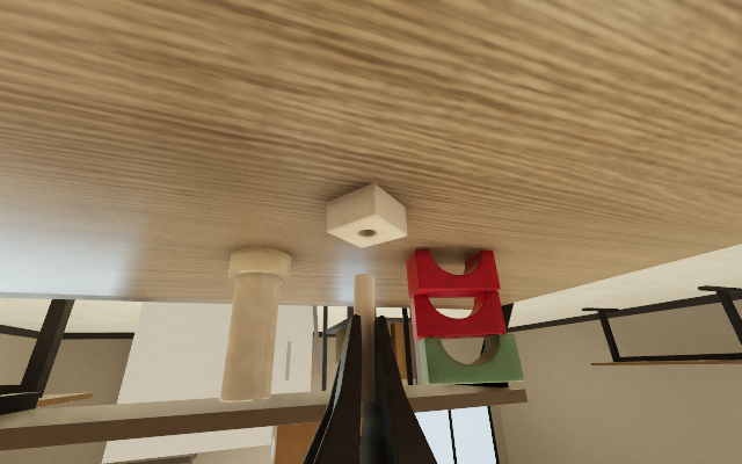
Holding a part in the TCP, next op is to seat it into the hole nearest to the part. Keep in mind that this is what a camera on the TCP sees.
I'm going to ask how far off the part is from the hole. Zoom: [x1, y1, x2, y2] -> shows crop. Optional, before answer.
[250, 170, 420, 340]
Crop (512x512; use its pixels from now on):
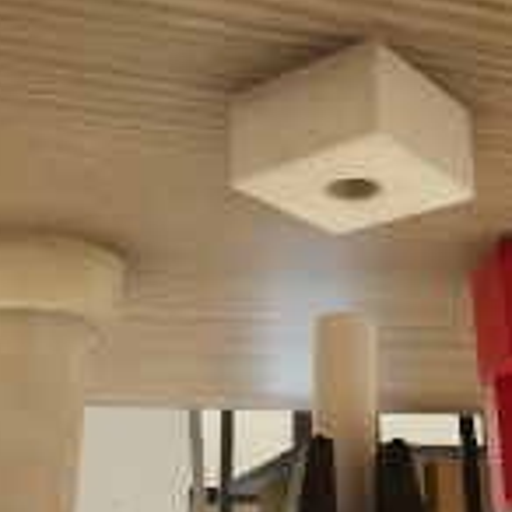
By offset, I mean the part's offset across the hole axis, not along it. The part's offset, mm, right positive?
-1.9 mm
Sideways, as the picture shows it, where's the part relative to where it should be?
Too far left
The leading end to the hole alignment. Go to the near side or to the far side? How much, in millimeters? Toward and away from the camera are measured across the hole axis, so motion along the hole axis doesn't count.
Far side, 5.9 mm
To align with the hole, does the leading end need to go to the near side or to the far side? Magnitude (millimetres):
Far side, 5.9 mm
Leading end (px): (344, 319)
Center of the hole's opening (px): (353, 191)
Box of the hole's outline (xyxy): [324, 180, 383, 203]
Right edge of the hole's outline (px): (383, 191)
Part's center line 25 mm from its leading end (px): (343, 498)
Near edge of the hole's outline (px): (353, 180)
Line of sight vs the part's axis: 75 deg
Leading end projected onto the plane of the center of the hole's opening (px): (340, 177)
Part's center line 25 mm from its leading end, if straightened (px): (350, 498)
